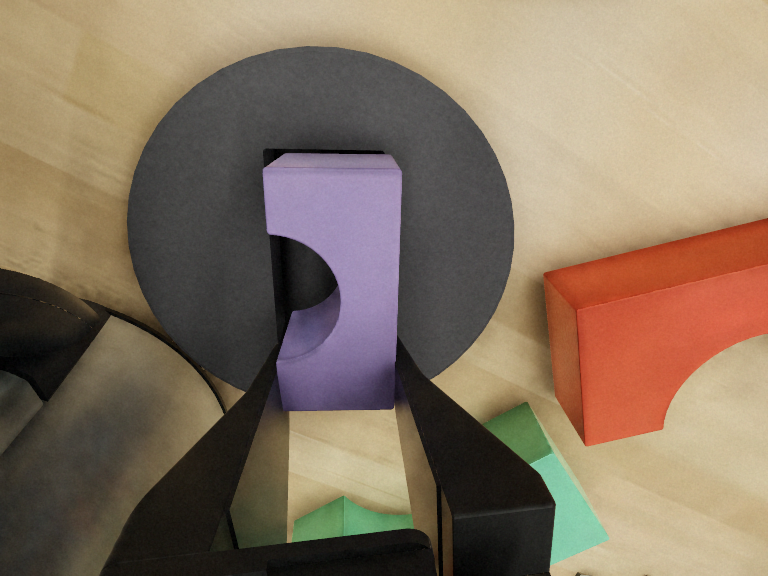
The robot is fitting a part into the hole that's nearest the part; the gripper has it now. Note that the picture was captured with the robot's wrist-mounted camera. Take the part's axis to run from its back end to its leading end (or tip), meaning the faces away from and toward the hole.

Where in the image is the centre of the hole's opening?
[326, 259]

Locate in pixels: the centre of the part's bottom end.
[339, 261]

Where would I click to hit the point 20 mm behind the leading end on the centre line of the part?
[337, 281]

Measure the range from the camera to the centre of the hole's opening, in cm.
17.7 cm

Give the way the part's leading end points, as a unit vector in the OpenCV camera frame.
[-0.05, -0.36, 0.93]

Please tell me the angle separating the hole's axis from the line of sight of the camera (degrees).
22

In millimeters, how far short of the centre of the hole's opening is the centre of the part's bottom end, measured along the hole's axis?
6.3 mm

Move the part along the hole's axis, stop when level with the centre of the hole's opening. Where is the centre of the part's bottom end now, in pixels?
[340, 254]

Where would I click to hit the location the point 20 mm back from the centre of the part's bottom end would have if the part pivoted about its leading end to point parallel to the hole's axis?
[338, 285]

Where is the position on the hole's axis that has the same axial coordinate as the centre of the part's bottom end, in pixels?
[326, 266]

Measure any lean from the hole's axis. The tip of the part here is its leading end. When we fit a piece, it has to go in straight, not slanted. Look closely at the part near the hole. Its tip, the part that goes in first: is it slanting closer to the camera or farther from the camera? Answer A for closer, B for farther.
B

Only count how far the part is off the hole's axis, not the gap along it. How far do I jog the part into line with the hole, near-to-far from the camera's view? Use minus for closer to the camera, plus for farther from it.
+2.3 mm

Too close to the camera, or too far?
Too close.
